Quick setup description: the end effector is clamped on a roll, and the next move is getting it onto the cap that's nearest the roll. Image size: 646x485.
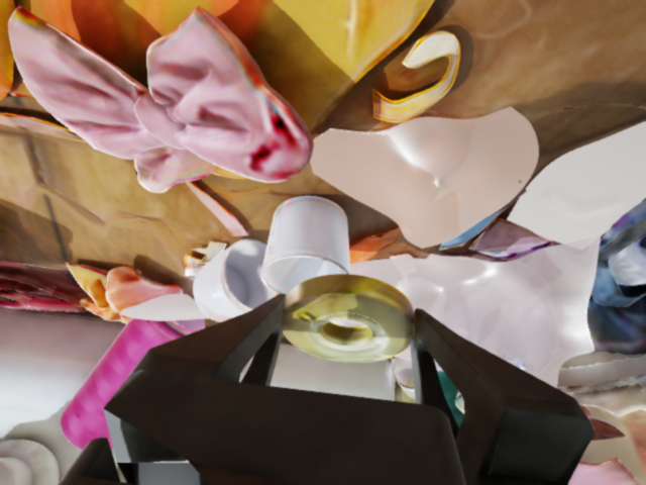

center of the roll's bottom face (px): (347, 313)
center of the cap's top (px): (306, 280)
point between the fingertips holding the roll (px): (348, 313)
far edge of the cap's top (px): (307, 300)
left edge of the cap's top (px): (260, 278)
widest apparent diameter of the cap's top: 91 px
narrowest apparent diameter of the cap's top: 44 px
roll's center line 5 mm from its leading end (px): (347, 323)
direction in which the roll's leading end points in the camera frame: [0.11, -0.73, 0.68]
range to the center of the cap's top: 17.4 cm
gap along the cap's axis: 0.018 m
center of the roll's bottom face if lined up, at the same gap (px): (303, 314)
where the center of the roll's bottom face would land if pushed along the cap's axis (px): (347, 279)
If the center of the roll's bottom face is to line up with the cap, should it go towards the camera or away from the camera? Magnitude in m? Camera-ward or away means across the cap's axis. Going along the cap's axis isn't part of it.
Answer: 0.003 m away
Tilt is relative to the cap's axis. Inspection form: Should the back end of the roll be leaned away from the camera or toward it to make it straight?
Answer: The back end should be leaned 8° away from the camera.
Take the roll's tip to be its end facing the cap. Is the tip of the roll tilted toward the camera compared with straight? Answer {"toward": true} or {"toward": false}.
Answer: {"toward": false}
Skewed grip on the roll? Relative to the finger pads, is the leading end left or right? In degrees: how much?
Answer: 0°
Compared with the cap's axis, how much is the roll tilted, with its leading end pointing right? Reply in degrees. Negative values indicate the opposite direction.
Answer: +4
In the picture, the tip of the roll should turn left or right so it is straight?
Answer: left
